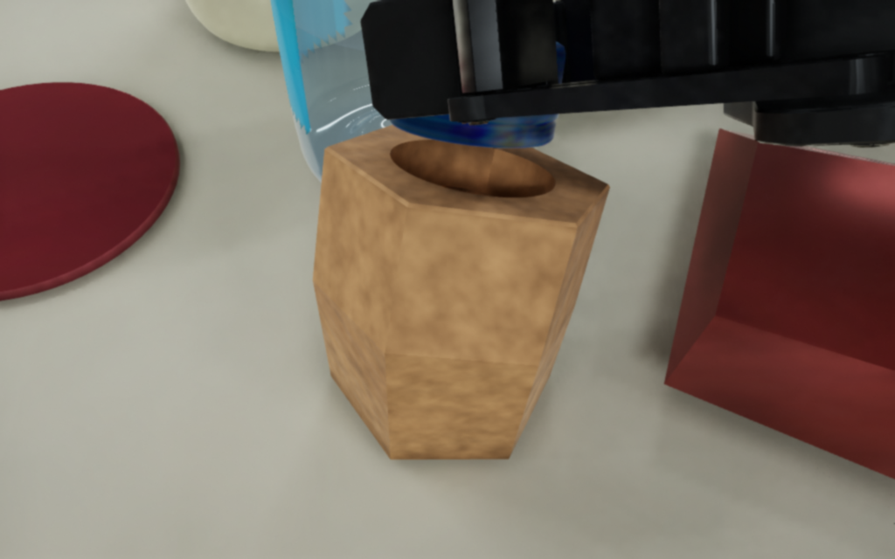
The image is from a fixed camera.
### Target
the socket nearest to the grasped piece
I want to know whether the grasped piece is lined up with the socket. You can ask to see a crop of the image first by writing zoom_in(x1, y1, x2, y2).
zoom_in(280, 0, 580, 300)
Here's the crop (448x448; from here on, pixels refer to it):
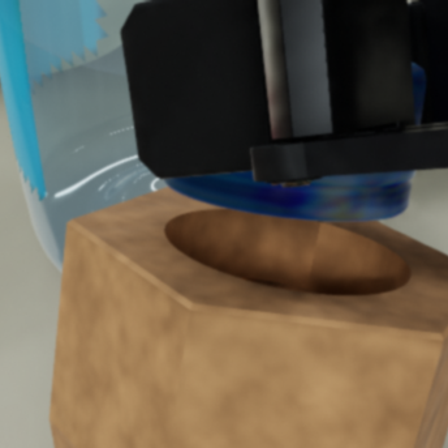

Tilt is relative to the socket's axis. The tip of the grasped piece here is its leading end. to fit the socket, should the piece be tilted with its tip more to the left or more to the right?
left

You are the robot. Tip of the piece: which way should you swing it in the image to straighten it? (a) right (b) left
b
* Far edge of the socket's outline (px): [293, 216]
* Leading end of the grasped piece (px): [285, 192]
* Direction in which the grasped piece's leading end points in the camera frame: [-0.11, 0.91, 0.40]
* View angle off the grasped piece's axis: 79°

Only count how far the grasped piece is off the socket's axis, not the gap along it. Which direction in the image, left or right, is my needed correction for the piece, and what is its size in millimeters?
Right, 1.8 mm
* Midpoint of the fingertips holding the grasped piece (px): [237, 90]
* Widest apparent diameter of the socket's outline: 251 px
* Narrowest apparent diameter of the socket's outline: 73 px

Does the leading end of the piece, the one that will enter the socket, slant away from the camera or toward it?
toward
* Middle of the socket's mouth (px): [288, 248]
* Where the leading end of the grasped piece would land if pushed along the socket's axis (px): [275, 244]
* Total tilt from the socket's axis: 5°
